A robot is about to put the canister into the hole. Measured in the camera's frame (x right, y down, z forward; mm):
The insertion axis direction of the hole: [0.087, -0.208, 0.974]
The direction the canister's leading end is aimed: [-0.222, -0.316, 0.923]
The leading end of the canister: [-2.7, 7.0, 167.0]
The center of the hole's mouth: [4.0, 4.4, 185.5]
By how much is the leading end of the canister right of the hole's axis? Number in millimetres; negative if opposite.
-5.1
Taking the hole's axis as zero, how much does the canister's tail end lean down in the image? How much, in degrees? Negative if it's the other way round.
7
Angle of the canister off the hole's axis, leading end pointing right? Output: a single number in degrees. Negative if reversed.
-18
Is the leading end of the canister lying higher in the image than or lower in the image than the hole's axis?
Higher
